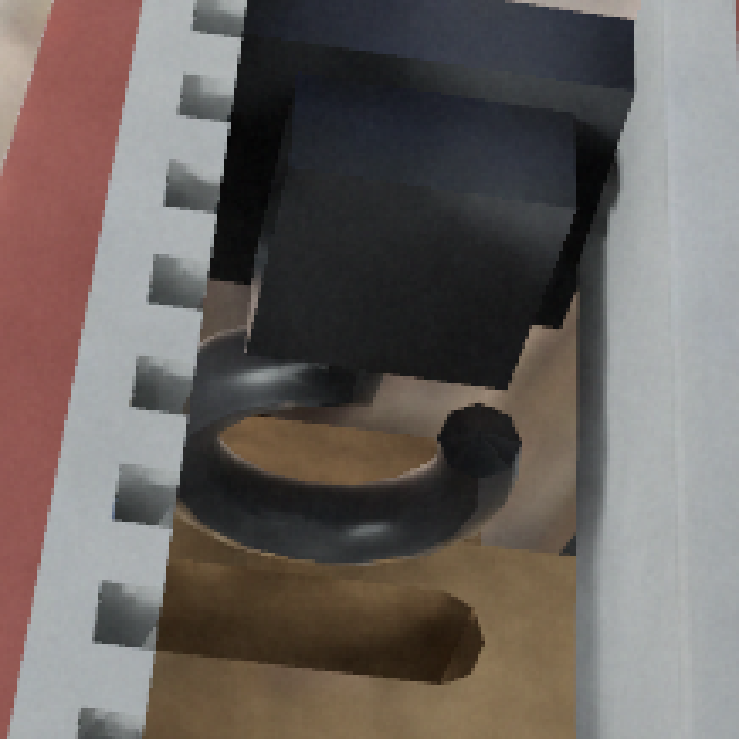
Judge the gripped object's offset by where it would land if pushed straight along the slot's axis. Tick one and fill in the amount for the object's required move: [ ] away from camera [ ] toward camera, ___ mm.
Toward camera, 3 mm
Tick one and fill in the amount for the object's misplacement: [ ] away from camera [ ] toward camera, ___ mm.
Away from camera, 3 mm
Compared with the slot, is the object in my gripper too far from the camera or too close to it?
It's too far from the camera.
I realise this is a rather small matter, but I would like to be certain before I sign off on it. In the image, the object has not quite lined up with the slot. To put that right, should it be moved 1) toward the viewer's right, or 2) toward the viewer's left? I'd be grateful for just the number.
1
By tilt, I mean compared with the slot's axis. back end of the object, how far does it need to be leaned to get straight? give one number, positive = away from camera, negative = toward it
-8°
